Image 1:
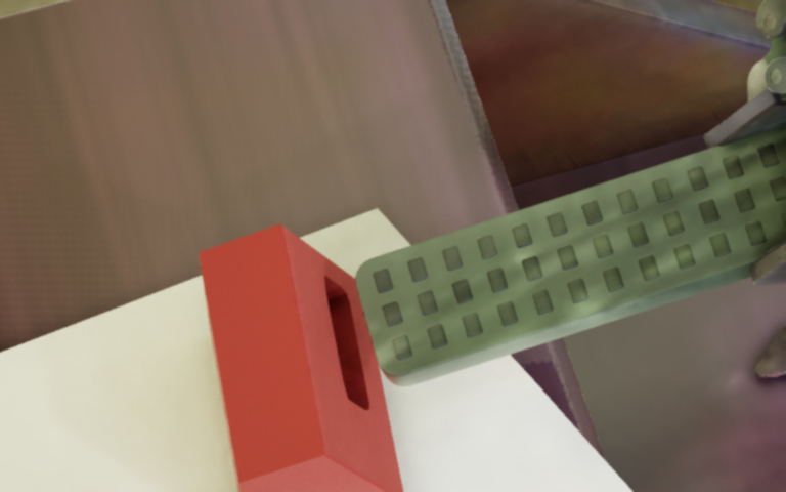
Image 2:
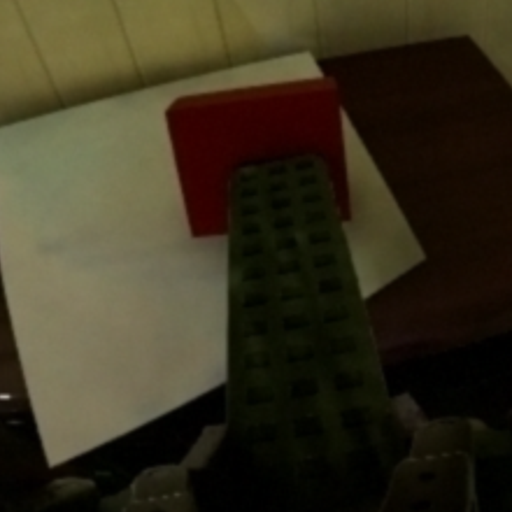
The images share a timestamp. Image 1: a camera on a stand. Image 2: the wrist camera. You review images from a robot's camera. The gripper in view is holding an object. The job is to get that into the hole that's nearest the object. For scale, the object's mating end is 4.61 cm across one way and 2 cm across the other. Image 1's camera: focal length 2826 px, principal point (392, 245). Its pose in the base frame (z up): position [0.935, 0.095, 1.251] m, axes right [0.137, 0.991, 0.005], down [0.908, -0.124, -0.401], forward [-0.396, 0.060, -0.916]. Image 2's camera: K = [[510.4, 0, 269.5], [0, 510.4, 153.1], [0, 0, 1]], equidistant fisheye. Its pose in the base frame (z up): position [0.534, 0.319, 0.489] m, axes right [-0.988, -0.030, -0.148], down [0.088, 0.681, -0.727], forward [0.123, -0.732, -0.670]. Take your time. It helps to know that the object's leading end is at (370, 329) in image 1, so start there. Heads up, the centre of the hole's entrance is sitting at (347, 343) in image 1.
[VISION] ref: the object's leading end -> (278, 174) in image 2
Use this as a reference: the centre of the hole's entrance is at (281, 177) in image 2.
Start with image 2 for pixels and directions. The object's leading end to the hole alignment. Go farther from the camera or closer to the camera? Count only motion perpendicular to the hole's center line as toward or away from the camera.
farther
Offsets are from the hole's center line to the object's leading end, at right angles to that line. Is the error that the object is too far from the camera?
No
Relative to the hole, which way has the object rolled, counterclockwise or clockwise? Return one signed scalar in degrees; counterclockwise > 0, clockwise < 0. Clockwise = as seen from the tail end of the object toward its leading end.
3.1
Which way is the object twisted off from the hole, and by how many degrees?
Counterclockwise, 3.1°
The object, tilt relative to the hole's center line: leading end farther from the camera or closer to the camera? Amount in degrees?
10.6 degrees closer
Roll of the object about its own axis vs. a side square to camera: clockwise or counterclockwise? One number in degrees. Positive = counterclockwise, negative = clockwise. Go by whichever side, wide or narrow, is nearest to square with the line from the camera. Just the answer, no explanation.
4.8
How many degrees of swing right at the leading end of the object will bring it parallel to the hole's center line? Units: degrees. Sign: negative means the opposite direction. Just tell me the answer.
6.0
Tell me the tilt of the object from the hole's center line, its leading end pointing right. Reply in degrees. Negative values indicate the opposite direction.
-6.0
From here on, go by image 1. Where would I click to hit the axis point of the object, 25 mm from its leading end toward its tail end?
(436, 308)
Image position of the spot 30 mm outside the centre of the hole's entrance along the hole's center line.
(422, 318)
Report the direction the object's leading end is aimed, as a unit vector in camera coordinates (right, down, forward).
[-0.95, 0.31, 0.08]
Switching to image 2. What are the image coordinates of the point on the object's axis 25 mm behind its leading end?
(282, 204)
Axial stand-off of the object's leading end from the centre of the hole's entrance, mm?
12.0 mm
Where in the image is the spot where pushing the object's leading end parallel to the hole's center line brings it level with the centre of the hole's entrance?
(279, 166)
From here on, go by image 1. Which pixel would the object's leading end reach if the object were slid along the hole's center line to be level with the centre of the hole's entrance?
(340, 339)
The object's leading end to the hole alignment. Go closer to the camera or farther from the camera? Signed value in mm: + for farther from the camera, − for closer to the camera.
6.1
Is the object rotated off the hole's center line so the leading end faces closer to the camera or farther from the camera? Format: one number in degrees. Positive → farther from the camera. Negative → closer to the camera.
-12.1
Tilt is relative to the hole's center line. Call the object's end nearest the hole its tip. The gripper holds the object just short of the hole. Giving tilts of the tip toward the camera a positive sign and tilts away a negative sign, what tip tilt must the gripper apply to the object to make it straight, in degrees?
-12.1°
